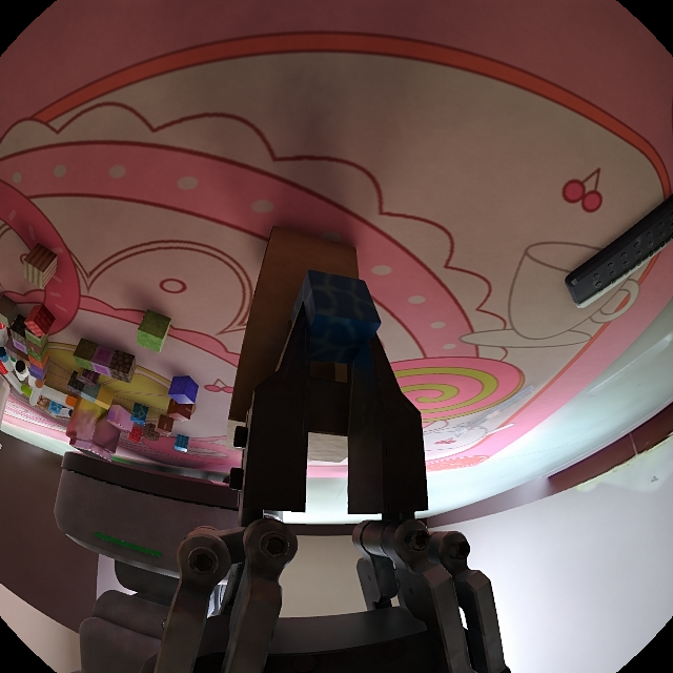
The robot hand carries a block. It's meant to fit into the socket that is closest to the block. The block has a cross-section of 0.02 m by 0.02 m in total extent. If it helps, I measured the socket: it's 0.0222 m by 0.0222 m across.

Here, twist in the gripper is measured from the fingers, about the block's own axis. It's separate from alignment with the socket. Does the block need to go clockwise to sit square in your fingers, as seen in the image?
Yes

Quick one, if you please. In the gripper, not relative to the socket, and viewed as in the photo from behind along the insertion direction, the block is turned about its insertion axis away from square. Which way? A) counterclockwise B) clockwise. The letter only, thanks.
A

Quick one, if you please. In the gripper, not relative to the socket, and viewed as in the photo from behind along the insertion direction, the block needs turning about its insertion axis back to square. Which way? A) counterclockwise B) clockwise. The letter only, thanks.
B

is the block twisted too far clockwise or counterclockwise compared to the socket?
counterclockwise

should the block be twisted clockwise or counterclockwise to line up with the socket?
clockwise

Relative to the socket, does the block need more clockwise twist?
Yes.

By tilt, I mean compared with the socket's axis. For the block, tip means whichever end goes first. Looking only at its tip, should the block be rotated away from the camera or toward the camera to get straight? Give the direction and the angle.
Away from the camera, 5°

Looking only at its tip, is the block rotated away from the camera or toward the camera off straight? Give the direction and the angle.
Toward the camera, 5°

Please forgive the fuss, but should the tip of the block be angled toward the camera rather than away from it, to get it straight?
No
